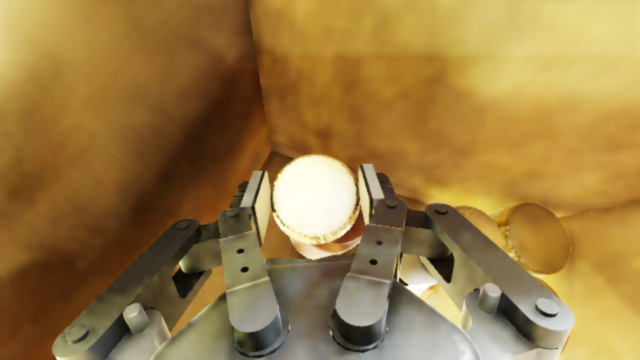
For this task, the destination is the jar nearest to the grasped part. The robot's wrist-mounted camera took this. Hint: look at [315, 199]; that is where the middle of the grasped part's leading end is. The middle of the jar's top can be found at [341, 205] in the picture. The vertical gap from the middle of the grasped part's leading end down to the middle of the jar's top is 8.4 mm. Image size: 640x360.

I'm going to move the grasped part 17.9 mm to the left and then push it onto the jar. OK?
Not yet. That move goes the wrong way. Swing the grasped part's top 13.7° to the right, pivoting on its lower end. Shift the grasped part 17.9 mm to the right. Then slide it straight on.
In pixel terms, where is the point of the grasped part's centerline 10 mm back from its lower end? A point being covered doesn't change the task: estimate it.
[314, 194]
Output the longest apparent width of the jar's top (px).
71 px
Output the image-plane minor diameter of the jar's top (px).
65 px
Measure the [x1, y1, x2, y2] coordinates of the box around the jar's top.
[307, 172, 375, 240]
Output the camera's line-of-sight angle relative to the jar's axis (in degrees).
22.2°
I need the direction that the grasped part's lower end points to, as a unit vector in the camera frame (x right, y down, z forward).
[0.04, 0.35, 0.93]
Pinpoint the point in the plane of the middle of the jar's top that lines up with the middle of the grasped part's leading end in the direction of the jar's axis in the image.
[313, 203]
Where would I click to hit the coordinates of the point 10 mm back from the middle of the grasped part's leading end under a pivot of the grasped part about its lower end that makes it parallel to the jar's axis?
[319, 194]
